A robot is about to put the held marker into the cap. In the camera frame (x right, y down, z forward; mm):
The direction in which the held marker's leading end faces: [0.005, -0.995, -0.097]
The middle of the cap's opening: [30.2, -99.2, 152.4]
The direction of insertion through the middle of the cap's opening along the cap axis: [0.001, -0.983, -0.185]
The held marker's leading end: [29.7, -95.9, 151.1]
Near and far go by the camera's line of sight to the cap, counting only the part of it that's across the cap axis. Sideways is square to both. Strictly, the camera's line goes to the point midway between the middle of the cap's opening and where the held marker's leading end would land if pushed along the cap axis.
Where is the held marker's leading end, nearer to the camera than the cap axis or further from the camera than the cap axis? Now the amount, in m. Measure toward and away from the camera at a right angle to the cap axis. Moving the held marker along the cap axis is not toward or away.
Nearer, 0.0019 m

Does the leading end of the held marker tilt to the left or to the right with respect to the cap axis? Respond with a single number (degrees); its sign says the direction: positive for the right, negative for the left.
-1

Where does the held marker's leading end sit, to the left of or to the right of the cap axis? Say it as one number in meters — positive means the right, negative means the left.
-0.0002

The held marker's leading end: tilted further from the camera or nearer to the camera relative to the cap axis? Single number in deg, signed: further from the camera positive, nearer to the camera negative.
5
